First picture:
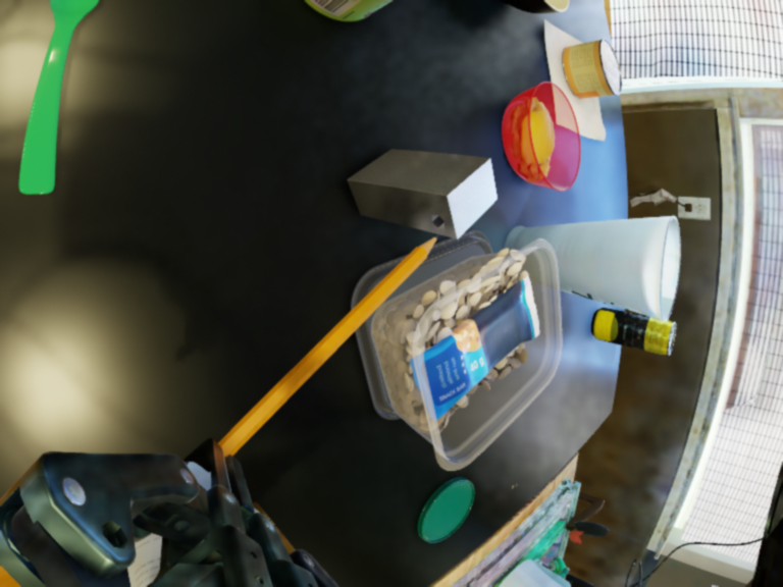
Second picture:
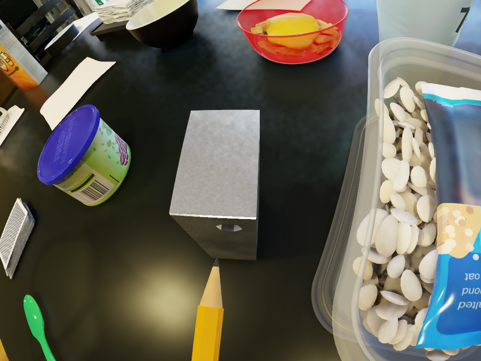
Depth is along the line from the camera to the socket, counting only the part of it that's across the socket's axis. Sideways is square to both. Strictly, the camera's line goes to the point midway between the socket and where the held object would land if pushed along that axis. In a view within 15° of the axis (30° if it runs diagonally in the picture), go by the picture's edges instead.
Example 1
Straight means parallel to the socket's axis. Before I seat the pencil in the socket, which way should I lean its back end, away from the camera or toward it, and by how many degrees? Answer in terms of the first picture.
Away from the camera, by 3.2 degrees.
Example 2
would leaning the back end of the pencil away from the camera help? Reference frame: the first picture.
yes
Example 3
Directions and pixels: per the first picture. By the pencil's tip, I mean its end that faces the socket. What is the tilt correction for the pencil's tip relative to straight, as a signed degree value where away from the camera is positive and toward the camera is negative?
-3.2°
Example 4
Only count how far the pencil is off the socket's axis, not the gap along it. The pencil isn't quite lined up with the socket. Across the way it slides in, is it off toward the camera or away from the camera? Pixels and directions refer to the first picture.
toward
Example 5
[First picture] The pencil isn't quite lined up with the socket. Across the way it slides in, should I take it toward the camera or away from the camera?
away
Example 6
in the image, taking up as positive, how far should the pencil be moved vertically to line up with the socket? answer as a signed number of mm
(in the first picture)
+6.0 mm
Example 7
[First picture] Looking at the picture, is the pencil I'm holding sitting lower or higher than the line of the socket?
lower
